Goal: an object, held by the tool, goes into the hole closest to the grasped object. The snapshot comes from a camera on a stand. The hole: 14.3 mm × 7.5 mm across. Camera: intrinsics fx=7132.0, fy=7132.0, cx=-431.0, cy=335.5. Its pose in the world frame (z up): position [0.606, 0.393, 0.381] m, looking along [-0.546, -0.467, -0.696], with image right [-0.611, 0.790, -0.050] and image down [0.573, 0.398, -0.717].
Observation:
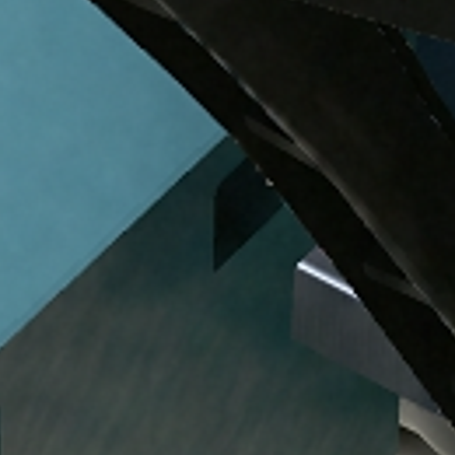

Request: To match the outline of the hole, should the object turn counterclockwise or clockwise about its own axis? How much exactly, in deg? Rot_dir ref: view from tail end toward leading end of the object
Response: Counterclockwise, 1°
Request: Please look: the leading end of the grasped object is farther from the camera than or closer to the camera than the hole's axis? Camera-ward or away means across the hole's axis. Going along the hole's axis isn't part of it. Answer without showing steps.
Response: Closer
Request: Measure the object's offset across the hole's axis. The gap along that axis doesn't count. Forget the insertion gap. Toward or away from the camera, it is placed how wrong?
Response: Too much toward the camera
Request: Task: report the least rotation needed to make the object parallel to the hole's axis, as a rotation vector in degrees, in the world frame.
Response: [1, 0, 1]
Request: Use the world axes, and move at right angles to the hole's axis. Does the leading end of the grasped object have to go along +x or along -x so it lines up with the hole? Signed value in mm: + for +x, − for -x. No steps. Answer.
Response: -7.9
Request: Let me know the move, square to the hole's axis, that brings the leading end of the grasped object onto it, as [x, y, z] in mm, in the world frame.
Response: [-7.9, 0.2, -5.4]
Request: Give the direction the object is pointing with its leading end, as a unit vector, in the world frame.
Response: [-0.03, -1.00, 0.01]
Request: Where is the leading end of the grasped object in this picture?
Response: [353, 246]
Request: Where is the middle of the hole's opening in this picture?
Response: [279, 168]
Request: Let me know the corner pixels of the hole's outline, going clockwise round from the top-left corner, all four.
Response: [214, 187], [344, 64], [341, 150], [213, 273]
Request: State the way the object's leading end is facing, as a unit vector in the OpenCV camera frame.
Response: [-0.77, -0.43, 0.48]
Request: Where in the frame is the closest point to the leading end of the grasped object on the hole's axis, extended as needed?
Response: [422, 238]
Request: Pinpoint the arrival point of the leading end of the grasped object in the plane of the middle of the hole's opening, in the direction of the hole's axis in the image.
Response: [208, 174]
